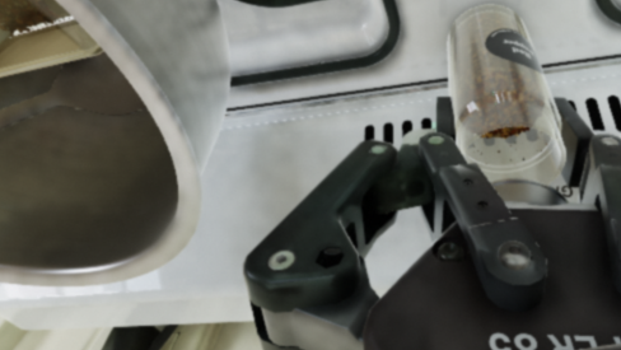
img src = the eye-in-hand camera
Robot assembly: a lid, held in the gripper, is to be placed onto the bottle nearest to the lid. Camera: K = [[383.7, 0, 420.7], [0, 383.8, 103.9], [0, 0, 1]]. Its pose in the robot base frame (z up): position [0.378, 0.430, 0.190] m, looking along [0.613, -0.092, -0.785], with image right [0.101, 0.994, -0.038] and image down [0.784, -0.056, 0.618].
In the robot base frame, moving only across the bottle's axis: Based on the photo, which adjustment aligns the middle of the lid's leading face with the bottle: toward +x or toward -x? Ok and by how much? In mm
20.3 mm -x
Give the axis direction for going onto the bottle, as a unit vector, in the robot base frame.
[0.00, 0.00, -1.00]
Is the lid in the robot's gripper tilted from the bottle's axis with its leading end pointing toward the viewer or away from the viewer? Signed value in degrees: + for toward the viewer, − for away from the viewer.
-14
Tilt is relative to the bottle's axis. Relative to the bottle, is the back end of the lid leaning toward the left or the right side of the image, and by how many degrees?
Toward the right side, 4 degrees
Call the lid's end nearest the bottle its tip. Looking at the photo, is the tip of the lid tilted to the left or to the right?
To the left.
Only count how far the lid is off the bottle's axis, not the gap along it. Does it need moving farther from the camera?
No.
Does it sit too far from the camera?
Yes.
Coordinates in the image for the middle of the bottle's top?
(510, 163)
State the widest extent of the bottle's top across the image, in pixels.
111
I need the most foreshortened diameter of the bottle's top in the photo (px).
74
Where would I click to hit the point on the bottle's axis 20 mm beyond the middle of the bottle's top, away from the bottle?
(519, 209)
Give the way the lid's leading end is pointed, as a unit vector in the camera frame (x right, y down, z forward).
[0.03, -0.40, 0.92]
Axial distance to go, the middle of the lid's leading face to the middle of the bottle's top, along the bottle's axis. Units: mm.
13.8 mm
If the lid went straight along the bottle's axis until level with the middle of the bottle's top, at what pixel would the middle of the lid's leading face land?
(505, 198)
